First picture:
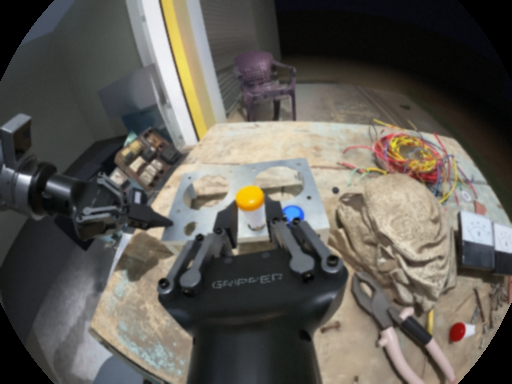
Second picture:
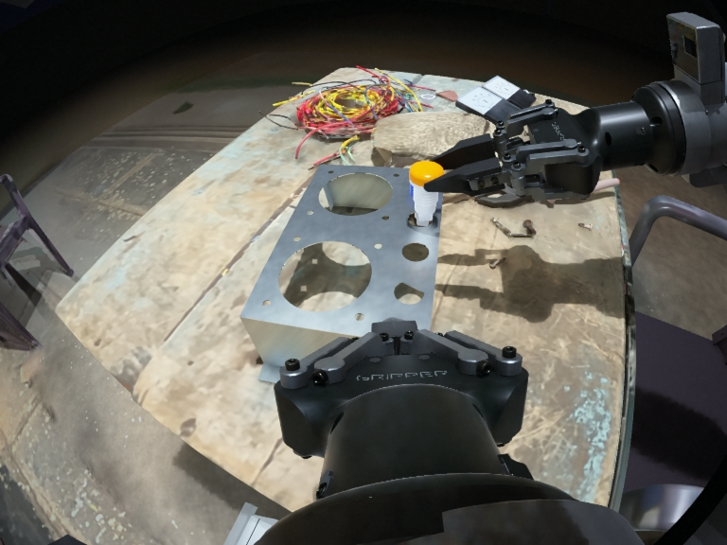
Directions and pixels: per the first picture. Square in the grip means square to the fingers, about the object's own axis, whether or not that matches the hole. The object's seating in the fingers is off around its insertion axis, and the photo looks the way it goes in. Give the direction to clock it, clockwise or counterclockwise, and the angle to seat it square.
clockwise, 8°

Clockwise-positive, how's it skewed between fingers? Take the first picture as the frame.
-8°

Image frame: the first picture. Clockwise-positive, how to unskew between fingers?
+8°

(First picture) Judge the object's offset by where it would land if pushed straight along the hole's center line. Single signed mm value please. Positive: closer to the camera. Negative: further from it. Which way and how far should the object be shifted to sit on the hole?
-3.5
